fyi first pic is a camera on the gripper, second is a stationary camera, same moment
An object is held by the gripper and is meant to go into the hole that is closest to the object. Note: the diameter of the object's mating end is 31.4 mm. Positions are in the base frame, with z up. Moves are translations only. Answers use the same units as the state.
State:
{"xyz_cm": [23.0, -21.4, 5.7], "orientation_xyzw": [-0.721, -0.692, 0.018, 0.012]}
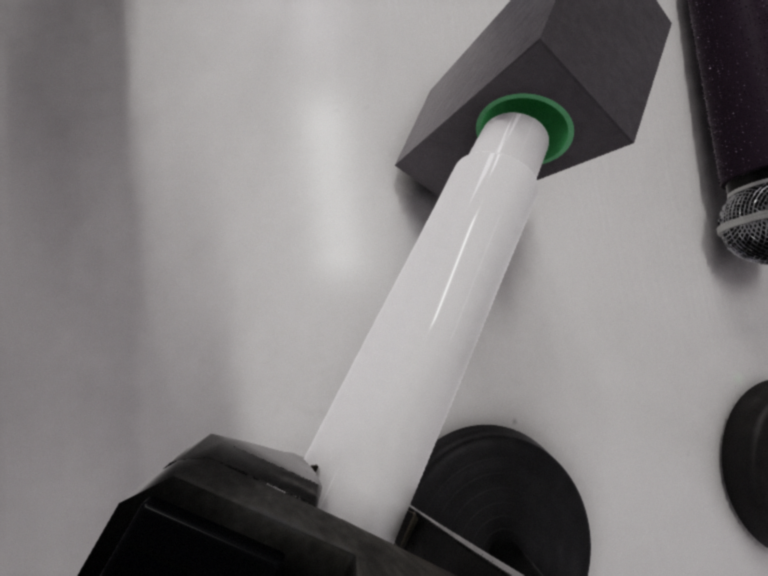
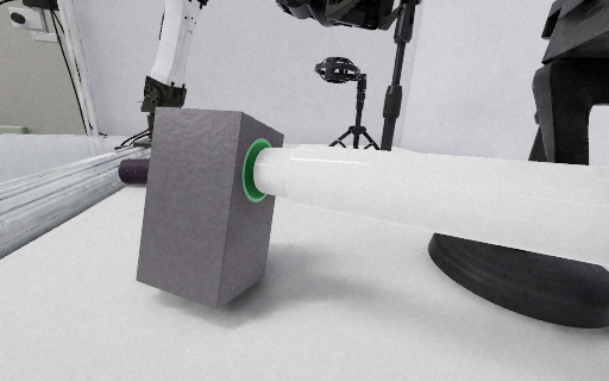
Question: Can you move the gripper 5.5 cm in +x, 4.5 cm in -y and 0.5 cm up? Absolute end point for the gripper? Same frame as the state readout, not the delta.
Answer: [28.5, -25.9, 6.2]
